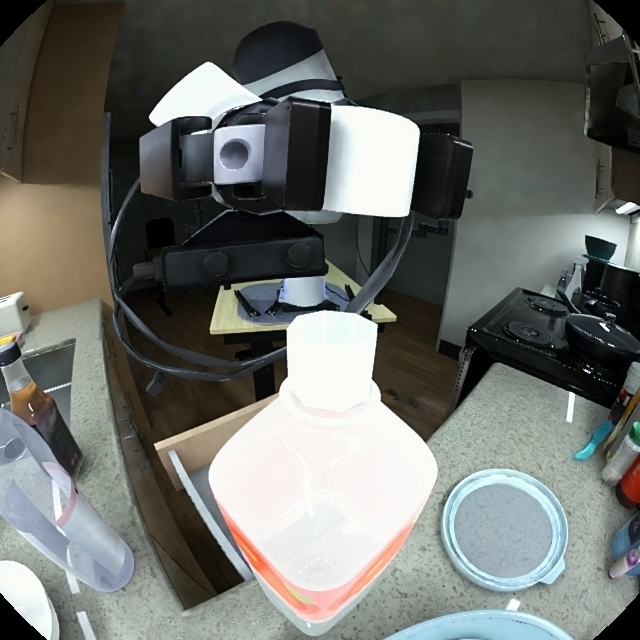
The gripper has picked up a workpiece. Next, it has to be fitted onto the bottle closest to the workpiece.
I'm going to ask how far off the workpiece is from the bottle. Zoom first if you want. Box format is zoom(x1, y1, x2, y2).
zoom(150, 100, 530, 480)
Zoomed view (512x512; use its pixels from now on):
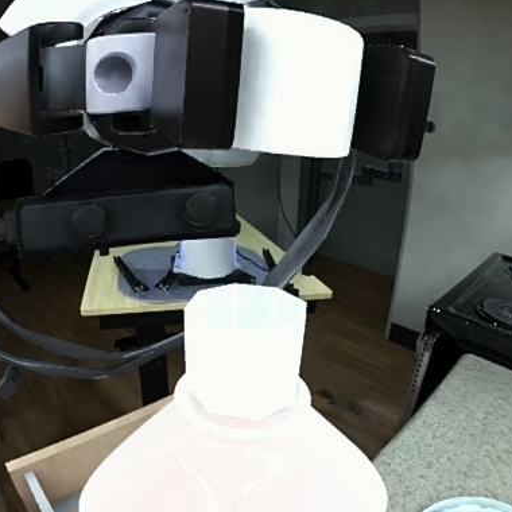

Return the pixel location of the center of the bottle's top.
(247, 306)

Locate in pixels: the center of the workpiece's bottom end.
(266, 142)

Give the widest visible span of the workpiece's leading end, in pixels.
164

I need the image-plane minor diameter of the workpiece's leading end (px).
22

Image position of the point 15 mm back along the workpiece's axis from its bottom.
(274, 67)

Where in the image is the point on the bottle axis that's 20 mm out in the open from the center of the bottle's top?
(251, 213)

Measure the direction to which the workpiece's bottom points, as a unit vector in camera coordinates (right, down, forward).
[-0.08, 0.86, 0.51]

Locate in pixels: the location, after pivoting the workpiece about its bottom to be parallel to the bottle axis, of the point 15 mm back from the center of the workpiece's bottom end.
(269, 68)

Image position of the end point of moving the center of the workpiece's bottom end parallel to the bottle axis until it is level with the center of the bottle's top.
(258, 302)

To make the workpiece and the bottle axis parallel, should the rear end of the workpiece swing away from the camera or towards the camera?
Away

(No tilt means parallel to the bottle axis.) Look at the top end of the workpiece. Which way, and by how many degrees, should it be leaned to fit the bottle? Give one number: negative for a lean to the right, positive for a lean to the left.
+3.7°

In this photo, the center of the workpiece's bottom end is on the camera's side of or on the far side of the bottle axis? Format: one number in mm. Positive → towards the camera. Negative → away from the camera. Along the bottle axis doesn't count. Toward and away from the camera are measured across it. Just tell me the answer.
-2.4

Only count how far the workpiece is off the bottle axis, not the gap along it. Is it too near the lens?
No
